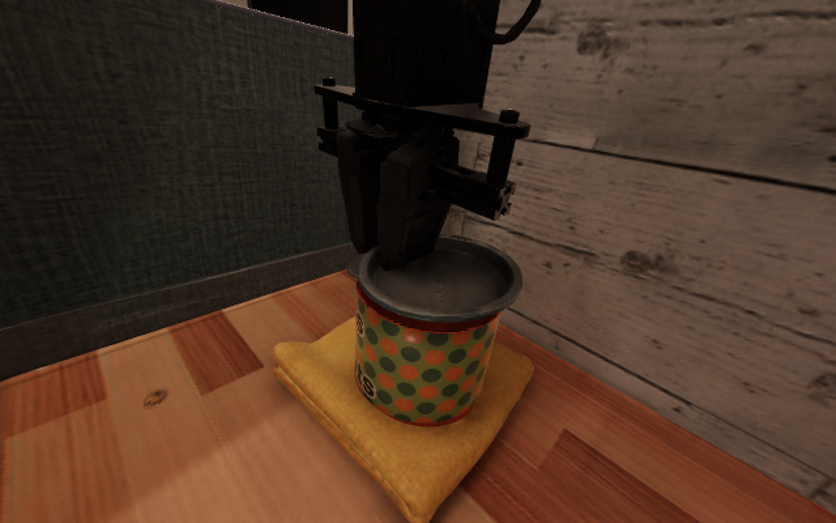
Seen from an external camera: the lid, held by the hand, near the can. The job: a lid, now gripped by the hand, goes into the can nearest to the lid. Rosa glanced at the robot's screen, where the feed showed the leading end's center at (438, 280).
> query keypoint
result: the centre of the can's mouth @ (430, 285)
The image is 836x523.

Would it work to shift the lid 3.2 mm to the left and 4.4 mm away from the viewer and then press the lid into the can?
Not yet. Tilt the lid's top 4° to the right and 3° away from the viewer, pivoting on its leading end. Then make that move, and guide it straight in.
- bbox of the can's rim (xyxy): [360, 255, 500, 330]
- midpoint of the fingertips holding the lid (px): (393, 253)
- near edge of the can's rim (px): (423, 329)
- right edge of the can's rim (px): (500, 296)
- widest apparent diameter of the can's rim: 142 px
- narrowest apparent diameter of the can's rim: 73 px
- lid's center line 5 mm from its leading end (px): (439, 270)
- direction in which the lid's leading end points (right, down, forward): [-0.03, 0.88, 0.48]
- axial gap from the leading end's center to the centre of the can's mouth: 5.7 mm
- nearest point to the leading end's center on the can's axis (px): (431, 274)
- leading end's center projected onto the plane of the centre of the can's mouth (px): (436, 291)
